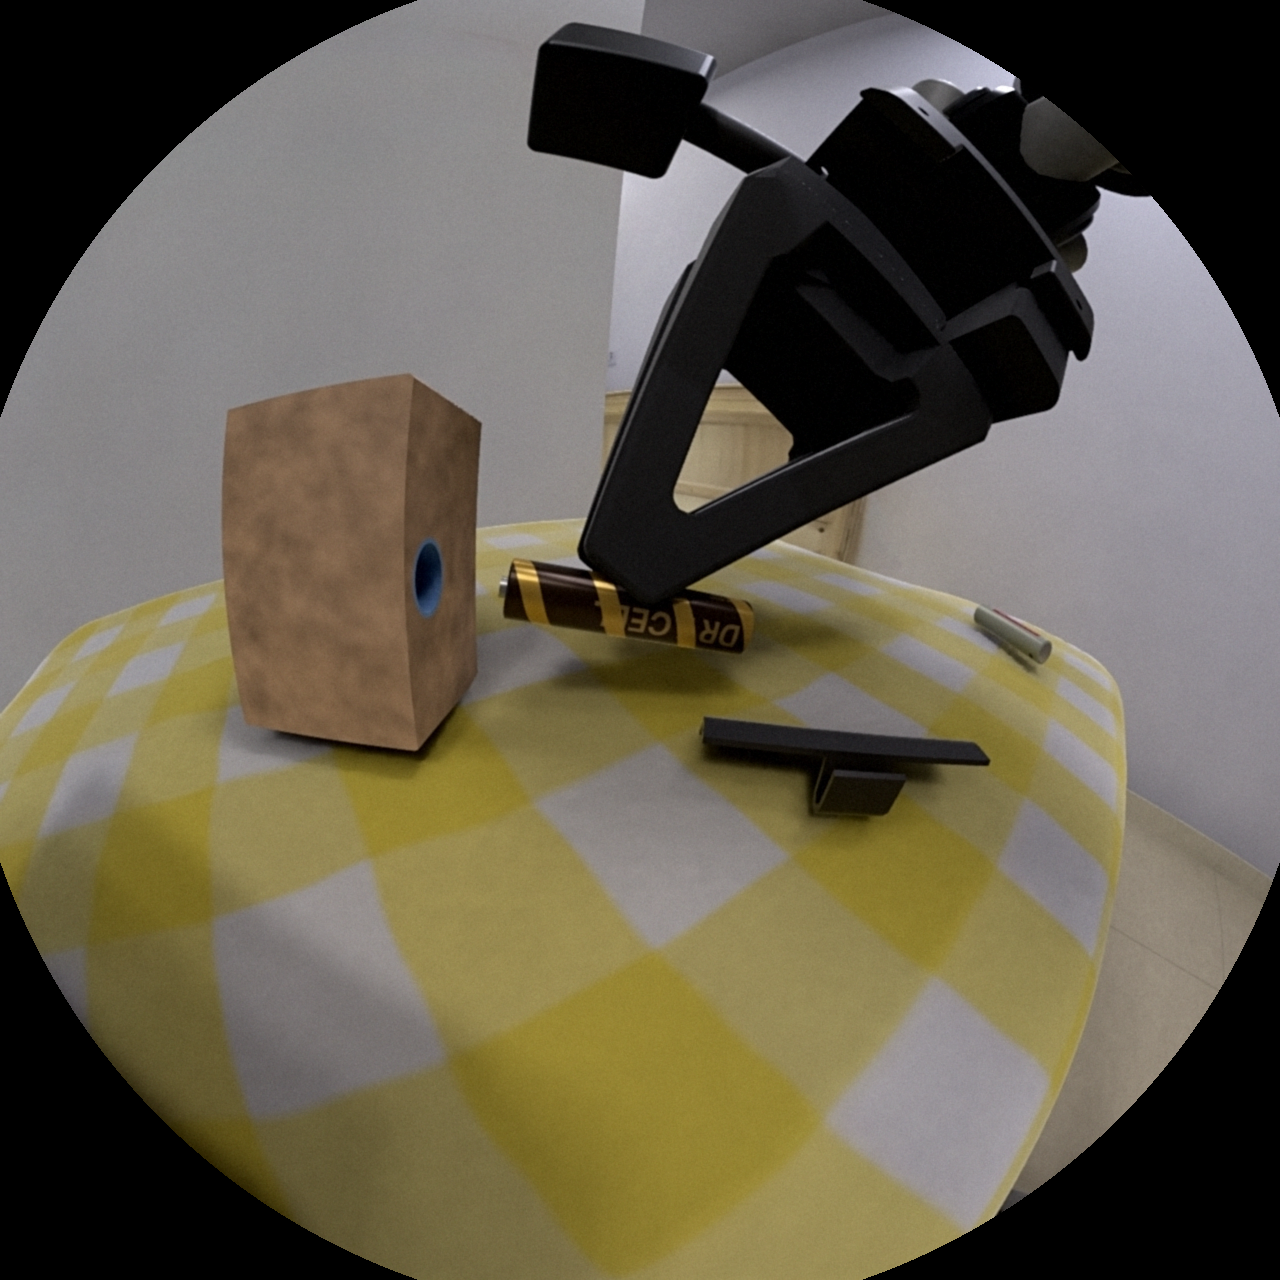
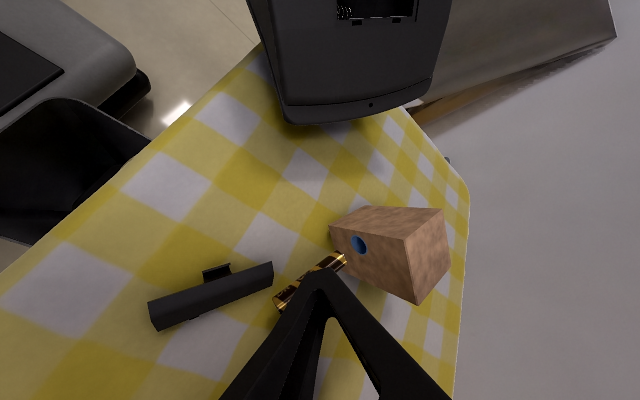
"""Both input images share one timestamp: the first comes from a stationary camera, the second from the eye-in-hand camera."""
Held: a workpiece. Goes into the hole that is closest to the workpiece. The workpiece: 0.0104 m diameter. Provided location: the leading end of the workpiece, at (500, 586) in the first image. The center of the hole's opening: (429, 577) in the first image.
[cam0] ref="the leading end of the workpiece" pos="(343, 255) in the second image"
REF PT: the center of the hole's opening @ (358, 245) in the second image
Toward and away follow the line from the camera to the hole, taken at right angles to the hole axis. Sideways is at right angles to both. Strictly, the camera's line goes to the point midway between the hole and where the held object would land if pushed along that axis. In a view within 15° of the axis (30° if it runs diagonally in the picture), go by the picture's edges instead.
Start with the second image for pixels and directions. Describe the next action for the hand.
Tilt the workpiece's tail end 3° up in the image and 13° towards the camera, pivoting on its leading end. Shift the workpiece 2 mm towards the camera. Then guide it straight in.
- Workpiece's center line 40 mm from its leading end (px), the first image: (721, 624)
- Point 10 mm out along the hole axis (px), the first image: (484, 578)
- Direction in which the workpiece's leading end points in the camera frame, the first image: [-0.95, -0.15, -0.26]
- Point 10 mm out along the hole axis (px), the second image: (347, 252)
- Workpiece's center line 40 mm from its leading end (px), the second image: (284, 301)
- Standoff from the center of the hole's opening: 13 mm
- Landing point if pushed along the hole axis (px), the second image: (357, 245)
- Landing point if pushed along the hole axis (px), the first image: (431, 585)
